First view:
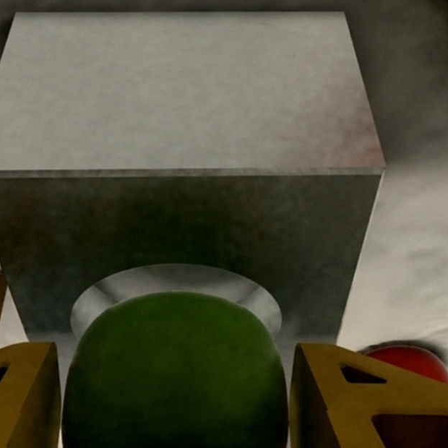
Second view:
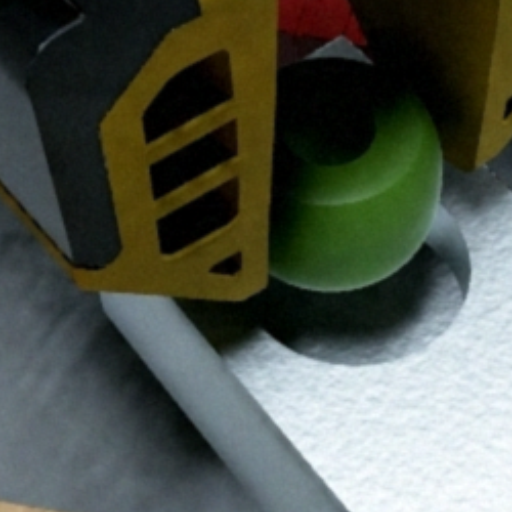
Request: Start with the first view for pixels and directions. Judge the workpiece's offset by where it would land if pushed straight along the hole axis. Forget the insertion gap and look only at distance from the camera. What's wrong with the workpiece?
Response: Too close to the camera.
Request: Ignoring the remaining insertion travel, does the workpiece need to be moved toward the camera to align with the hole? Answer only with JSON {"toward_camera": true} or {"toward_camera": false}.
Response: {"toward_camera": false}
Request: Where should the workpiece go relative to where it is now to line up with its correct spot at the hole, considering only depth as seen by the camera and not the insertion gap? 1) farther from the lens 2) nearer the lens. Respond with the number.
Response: 1
